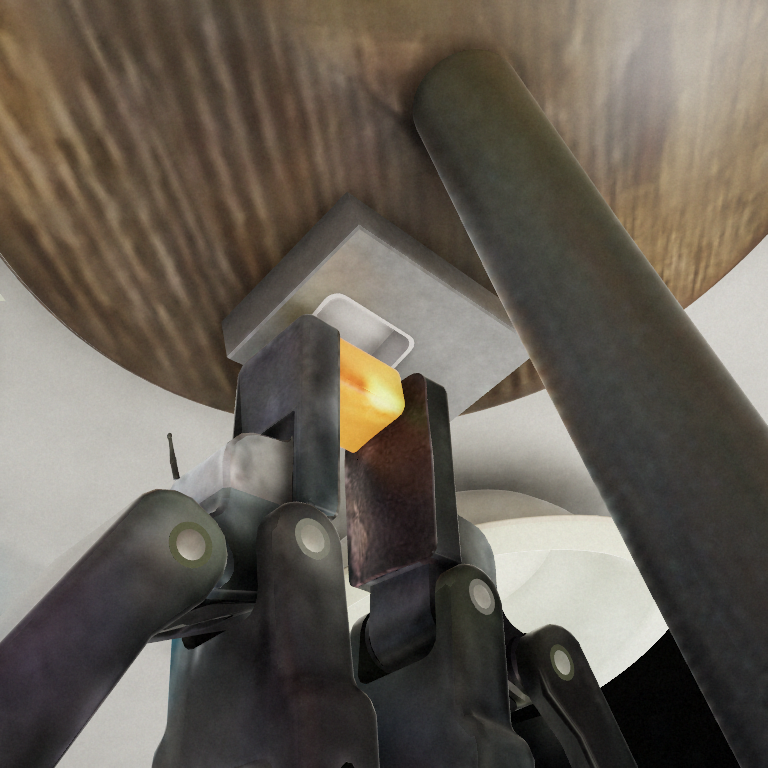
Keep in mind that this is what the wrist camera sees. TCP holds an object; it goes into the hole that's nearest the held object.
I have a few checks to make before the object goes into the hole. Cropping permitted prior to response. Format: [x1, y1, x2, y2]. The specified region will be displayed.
[180, 210, 440, 470]
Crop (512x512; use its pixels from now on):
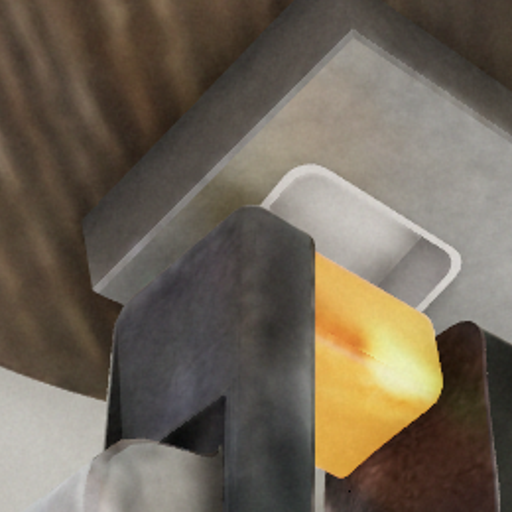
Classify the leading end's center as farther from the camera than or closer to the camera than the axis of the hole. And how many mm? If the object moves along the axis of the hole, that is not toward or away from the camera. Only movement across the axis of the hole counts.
closer, 2 mm
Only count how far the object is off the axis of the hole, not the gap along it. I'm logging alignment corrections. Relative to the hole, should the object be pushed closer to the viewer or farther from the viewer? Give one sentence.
It should be pushed farther from the viewer.
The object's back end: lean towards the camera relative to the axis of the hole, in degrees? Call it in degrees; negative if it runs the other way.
-2
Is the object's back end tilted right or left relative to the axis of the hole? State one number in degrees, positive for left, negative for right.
3
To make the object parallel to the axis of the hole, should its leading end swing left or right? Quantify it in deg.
left, 3°
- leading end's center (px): [314, 316]
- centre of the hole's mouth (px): [336, 271]
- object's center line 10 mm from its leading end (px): [330, 395]
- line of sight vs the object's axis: 49°
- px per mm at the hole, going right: 9.9
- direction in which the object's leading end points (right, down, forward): [-0.19, -0.75, 0.63]
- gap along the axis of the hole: 7 mm
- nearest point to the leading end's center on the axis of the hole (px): [352, 323]
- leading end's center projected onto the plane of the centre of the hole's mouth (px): [299, 263]
